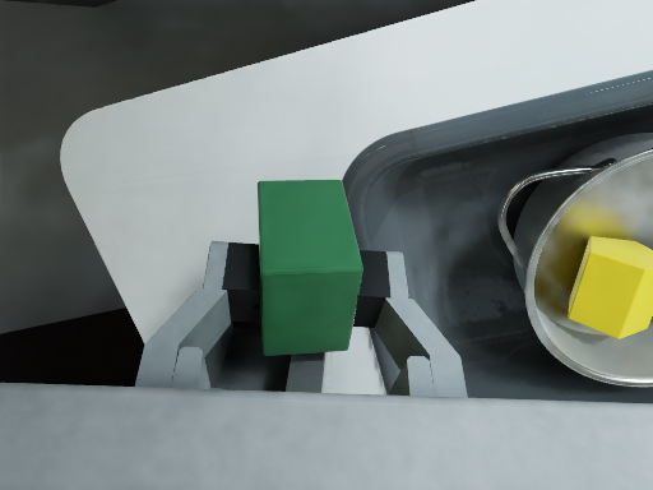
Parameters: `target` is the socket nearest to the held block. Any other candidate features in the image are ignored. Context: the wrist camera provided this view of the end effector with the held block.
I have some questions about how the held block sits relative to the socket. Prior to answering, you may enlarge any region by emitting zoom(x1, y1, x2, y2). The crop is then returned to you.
zoom(100, 130, 460, 490)
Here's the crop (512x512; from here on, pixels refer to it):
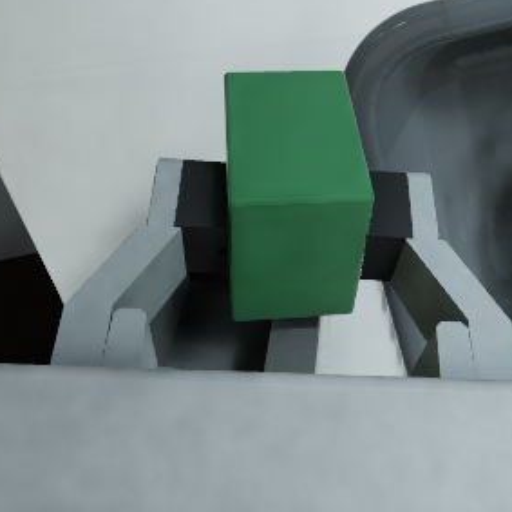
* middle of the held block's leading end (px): (285, 249)
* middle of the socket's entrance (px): (218, 295)
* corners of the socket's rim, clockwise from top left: (180, 228), (286, 237), (263, 376), (138, 364)
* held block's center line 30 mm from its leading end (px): (291, 154)
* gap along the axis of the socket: 13.7 mm
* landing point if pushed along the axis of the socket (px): (286, 285)

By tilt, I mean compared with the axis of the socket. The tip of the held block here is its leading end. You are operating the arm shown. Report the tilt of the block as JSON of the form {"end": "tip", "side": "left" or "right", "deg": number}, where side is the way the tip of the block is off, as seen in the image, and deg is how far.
{"end": "tip", "side": "left", "deg": 3}

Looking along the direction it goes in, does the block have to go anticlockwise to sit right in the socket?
No

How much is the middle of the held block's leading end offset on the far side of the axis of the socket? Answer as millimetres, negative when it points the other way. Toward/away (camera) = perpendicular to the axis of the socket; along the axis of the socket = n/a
1.0

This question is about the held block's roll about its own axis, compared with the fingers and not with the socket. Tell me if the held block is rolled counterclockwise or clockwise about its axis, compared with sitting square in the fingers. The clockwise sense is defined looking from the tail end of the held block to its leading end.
counterclockwise
